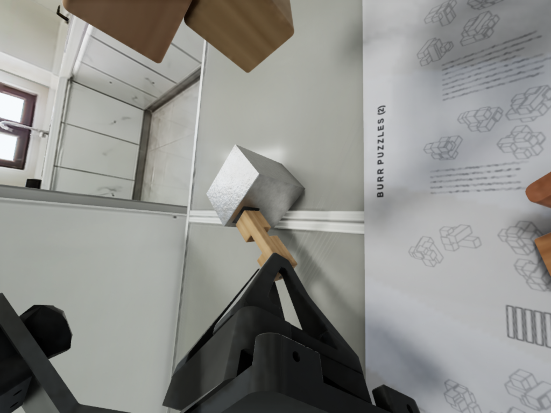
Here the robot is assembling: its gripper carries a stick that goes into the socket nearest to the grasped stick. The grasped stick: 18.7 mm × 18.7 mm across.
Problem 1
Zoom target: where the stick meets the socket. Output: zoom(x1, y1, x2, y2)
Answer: zoom(200, 170, 300, 270)
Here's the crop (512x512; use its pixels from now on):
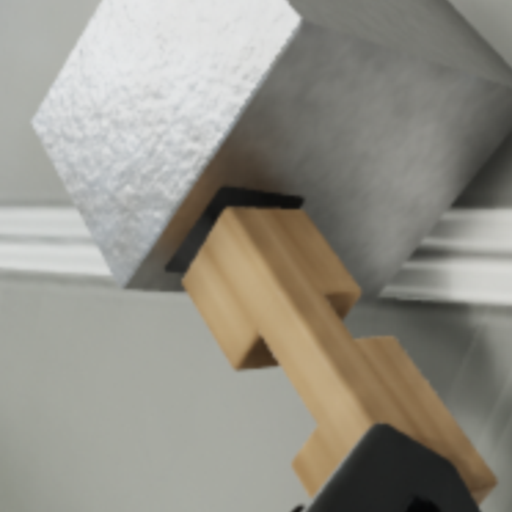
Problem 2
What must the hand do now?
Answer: Roll the stick 5° clockwise, as seen from its back end. Then slide it straight in.
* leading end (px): (242, 244)
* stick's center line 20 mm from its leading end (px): (295, 325)
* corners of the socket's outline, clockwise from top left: (221, 185), (307, 197), (249, 277), (161, 271)
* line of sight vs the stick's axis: 56°
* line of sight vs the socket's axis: 55°
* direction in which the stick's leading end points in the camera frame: [-0.52, -0.66, 0.53]
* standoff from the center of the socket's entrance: 2 mm
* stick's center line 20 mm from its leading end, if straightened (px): (294, 326)
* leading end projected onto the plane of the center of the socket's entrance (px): (236, 235)
